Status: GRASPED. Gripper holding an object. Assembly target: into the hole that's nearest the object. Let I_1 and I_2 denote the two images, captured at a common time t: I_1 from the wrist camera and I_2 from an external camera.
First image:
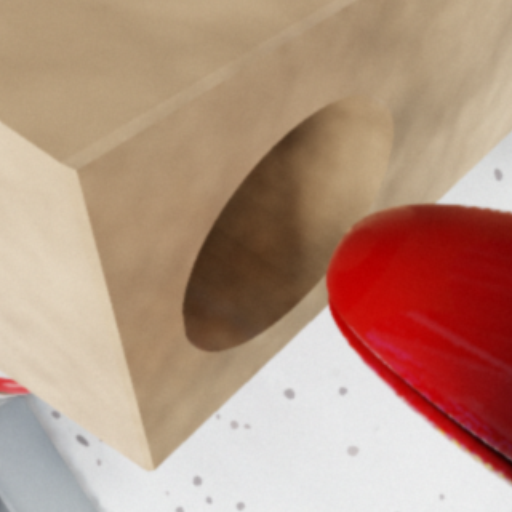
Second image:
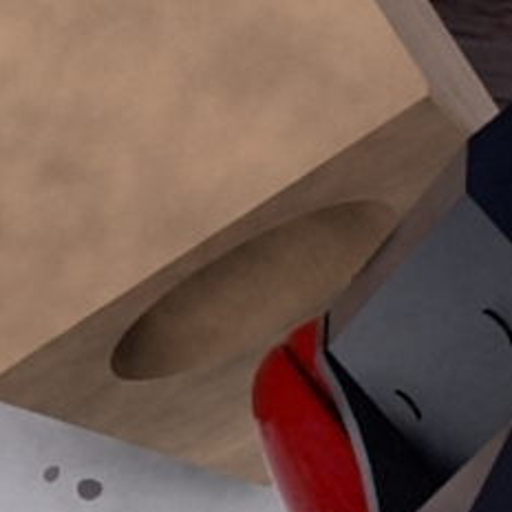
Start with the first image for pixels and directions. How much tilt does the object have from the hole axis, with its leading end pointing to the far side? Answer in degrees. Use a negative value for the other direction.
+6
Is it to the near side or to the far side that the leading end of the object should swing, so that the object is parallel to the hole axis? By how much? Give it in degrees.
6 degrees to the near side
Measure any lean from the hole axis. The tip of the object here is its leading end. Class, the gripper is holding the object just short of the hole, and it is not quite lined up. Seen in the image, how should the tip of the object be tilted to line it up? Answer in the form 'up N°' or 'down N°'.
up 9°
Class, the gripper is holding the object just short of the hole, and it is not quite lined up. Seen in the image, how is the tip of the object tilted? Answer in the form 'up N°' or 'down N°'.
down 9°
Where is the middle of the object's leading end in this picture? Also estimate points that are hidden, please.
(344, 255)
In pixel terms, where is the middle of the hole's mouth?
(299, 227)
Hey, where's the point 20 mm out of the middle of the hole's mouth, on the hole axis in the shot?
(462, 338)
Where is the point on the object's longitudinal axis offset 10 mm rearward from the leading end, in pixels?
(431, 297)
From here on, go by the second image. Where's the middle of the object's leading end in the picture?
(285, 339)
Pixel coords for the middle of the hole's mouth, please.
(253, 292)
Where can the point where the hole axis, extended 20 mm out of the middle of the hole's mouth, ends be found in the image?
(359, 473)
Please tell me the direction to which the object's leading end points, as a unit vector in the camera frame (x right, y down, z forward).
[-0.62, -0.73, 0.30]
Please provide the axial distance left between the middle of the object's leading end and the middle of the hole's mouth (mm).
6
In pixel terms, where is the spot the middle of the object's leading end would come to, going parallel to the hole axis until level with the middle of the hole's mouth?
(256, 290)
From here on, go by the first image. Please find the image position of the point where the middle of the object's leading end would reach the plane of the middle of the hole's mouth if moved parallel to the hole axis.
(299, 225)
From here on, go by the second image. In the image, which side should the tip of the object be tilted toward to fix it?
Right
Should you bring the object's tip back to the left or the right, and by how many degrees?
The right, 11°
